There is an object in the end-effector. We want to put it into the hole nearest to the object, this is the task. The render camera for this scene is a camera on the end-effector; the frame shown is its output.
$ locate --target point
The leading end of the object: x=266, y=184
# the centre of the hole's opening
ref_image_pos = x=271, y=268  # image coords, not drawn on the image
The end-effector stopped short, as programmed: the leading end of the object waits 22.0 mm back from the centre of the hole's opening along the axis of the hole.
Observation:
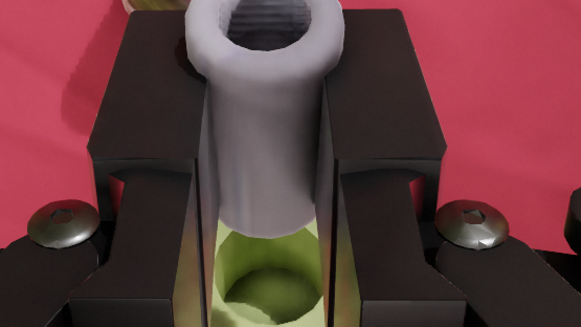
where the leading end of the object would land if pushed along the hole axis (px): x=269, y=283
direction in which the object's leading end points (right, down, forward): [0.03, 0.66, 0.75]

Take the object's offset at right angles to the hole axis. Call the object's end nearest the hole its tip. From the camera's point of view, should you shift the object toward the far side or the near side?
The far side

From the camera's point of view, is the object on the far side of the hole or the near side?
The near side
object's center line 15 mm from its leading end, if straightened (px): x=262, y=92

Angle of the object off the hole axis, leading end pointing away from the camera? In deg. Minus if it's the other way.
-1

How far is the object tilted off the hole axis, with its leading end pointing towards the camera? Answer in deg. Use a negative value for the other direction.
1
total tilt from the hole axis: 1 degree
